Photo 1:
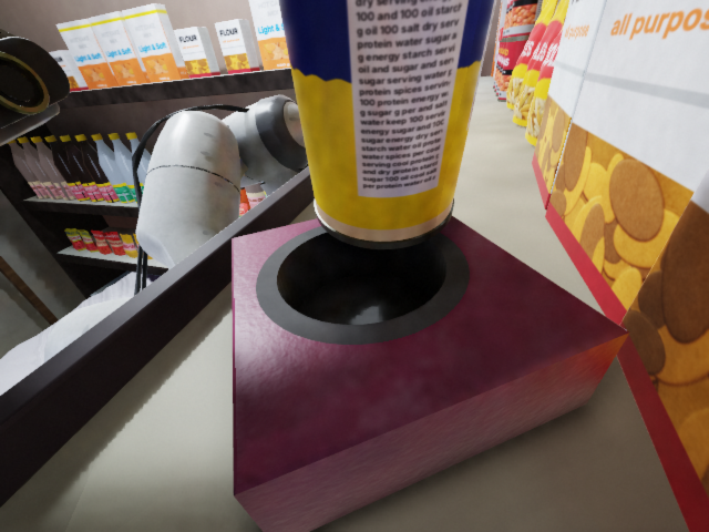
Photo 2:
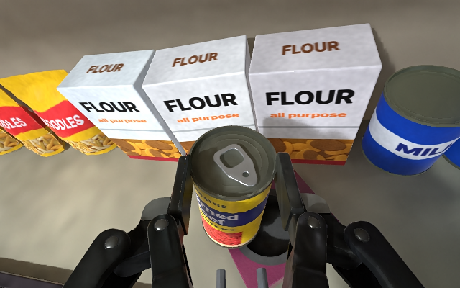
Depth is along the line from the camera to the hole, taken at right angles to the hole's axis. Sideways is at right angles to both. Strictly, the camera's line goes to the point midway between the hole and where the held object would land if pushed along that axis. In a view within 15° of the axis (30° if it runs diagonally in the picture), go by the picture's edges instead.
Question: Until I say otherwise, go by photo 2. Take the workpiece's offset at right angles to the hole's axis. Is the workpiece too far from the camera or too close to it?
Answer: Too far from the camera, by 16.7 mm.
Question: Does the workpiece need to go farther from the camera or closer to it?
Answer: Closer to the camera, by 16.7 mm.
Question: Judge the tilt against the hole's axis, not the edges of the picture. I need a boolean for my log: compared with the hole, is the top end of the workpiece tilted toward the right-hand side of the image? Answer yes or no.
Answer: yes
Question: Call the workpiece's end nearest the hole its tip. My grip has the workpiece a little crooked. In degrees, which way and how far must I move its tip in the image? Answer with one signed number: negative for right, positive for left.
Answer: -13°
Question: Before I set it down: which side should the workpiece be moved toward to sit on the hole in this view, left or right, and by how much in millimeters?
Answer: Right, 27.2 millimeters
